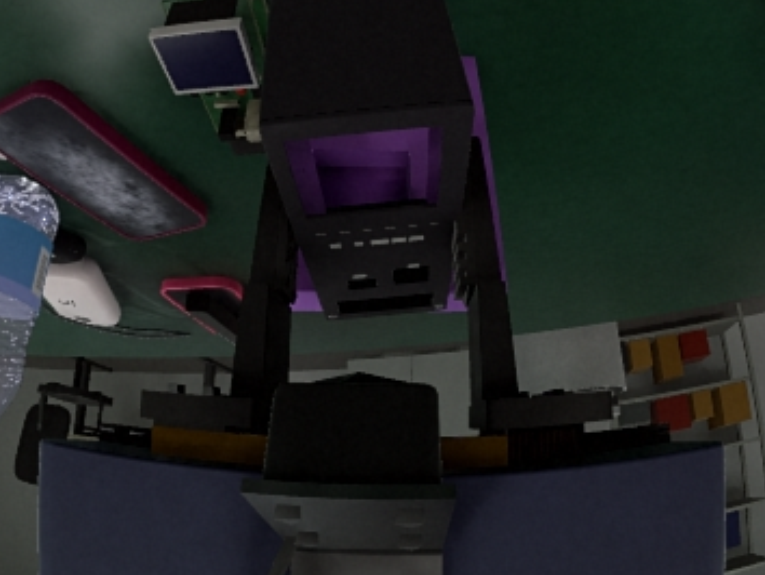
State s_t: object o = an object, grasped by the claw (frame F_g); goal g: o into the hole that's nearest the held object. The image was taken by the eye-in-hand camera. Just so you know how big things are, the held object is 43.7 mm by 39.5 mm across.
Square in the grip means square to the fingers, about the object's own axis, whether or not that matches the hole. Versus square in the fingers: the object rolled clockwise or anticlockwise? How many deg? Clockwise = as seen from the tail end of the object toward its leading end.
5.2 degrees anticlockwise

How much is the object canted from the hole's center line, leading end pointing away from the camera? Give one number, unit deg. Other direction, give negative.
-3.3

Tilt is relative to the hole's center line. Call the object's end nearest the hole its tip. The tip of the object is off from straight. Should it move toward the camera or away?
away

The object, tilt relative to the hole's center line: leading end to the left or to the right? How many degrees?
5.8 degrees right

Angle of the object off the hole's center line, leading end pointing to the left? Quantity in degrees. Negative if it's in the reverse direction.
-5.8

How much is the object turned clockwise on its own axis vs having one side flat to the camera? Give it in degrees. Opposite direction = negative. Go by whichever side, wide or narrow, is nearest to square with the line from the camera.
0.3

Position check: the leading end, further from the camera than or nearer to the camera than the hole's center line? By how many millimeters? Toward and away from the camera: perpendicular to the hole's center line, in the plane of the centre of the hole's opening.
25.4 mm nearer

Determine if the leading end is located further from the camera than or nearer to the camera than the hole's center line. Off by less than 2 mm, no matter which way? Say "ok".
Nearer

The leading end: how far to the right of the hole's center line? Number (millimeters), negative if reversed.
9.9

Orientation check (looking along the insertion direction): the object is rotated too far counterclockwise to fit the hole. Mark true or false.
True

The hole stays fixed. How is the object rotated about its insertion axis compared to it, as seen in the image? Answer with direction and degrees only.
counterclockwise 4.0 degrees
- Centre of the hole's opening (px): [357, 198]
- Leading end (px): [381, 257]
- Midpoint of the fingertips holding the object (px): [376, 156]
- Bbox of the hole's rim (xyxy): [300, 149, 413, 253]
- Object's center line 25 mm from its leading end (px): [377, 220]
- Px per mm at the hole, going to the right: 2.7
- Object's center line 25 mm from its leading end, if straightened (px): [385, 224]
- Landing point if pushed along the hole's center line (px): [380, 263]
